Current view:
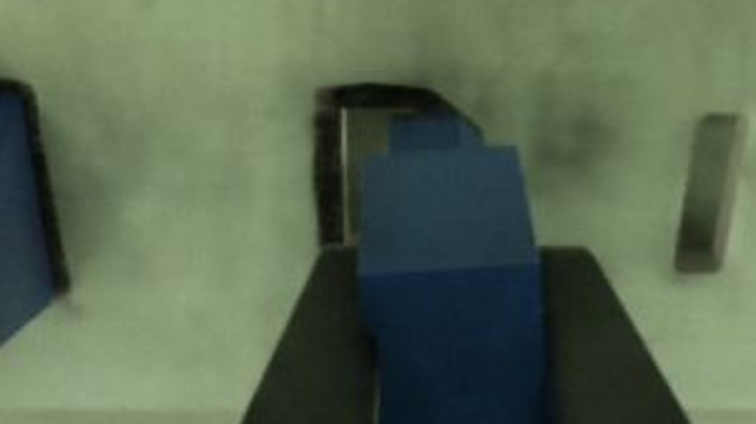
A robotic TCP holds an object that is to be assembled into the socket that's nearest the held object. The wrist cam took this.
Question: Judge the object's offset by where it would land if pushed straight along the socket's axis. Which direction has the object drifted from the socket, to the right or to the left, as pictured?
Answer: It has drifted to the right.

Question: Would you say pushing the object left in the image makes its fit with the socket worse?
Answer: No

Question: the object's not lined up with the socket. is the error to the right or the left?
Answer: to the right

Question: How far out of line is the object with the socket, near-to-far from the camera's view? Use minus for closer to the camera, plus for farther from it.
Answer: -3 mm

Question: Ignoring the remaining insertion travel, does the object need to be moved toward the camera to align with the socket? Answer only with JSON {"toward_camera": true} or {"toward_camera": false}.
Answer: {"toward_camera": false}

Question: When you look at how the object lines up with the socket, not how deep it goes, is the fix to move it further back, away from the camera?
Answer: Yes
